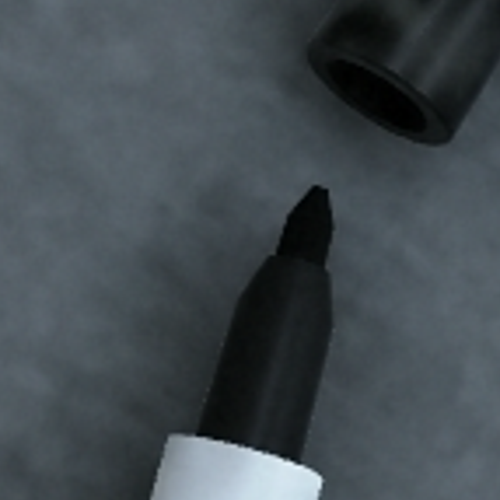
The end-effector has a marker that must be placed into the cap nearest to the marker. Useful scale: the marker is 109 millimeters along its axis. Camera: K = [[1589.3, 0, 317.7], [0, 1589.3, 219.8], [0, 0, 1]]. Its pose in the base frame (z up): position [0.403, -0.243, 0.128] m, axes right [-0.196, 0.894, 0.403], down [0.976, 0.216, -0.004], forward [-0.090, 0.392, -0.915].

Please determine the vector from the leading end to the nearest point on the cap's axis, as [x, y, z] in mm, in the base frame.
[0.1, 0.3, -1.9]
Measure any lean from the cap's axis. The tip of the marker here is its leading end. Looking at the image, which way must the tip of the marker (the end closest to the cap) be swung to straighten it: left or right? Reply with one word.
right
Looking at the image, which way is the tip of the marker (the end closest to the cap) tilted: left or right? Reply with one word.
left
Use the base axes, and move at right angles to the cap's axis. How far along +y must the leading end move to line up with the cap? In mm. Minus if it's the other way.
0
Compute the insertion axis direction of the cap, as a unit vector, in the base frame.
[-0.92, 0.39, 0.03]
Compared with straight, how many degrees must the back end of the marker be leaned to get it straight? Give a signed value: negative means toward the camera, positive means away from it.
+5°
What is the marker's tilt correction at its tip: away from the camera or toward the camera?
The tip needs 5° toward the camera.
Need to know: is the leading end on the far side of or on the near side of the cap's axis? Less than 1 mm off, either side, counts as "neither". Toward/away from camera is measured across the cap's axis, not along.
near side
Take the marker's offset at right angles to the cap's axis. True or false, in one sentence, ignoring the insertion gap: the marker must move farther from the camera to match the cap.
True, it must move farther from the camera.
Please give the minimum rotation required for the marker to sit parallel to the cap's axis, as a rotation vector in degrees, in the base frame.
[4, 10, -15]
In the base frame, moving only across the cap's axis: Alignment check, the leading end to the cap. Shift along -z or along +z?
-z
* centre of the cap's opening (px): x=376, y=97
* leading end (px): x=320, y=188
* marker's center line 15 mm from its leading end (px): x=272, y=362
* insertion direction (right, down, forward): [0.54, -0.82, 0.21]
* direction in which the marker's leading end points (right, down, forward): [0.25, -0.92, 0.28]
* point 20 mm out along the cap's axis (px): x=246, y=292
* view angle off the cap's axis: 73 degrees
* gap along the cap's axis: 10 mm
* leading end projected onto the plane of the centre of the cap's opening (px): x=383, y=93
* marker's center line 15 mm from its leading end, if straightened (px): x=219, y=341
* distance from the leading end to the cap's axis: 2 mm
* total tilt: 18 degrees
